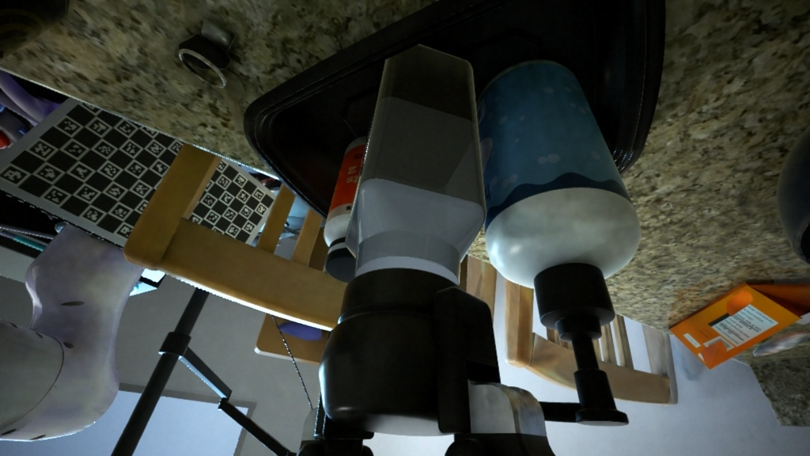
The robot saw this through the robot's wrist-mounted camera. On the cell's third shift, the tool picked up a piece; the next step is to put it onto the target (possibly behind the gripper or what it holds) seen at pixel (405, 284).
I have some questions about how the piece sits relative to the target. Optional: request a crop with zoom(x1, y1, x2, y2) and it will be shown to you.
zoom(260, 186, 530, 456)
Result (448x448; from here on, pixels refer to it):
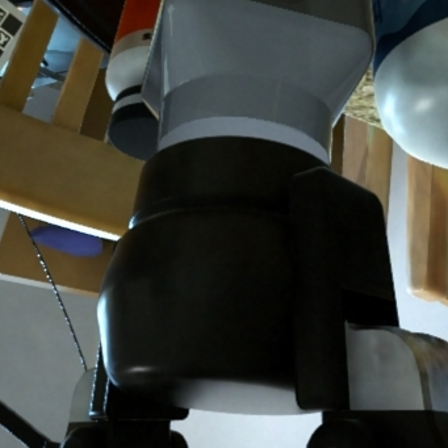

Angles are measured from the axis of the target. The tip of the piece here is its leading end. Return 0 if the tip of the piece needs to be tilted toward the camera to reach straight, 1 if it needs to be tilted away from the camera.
0
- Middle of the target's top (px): (241, 163)
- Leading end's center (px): (241, 188)
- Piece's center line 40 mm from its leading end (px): (224, 383)
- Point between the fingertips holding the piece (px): (237, 205)
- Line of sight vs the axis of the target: 65 degrees
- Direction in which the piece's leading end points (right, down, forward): [0.08, -0.77, 0.63]
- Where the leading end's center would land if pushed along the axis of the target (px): (243, 163)
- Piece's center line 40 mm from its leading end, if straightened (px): (224, 385)
